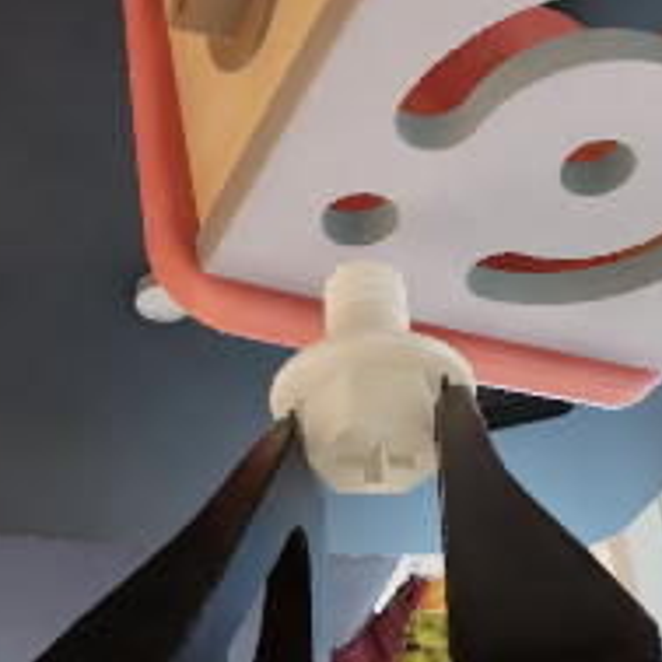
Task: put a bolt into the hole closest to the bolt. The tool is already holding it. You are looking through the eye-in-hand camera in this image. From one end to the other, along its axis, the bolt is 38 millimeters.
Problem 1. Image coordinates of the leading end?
(365, 279)

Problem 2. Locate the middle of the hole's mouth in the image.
(359, 220)

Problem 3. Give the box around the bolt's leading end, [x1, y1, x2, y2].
[329, 254, 401, 303]

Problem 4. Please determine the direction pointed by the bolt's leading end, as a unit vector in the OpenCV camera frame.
[-0.04, -0.65, 0.76]

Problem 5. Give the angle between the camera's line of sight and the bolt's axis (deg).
47.4°

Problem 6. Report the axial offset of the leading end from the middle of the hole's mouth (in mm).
18.2 mm

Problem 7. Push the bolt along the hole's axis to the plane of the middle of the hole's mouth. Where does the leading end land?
(356, 204)

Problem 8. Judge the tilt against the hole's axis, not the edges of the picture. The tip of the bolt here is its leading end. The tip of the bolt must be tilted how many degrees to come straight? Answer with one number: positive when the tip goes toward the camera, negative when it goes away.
+4.8°

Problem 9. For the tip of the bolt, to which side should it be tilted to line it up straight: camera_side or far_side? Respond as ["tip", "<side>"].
["tip", "camera_side"]

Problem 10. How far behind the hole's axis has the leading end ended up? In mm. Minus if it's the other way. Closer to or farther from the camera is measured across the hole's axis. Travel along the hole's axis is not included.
-4.9

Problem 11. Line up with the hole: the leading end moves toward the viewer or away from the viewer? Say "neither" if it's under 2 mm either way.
away

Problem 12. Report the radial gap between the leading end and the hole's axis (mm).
4.9 mm
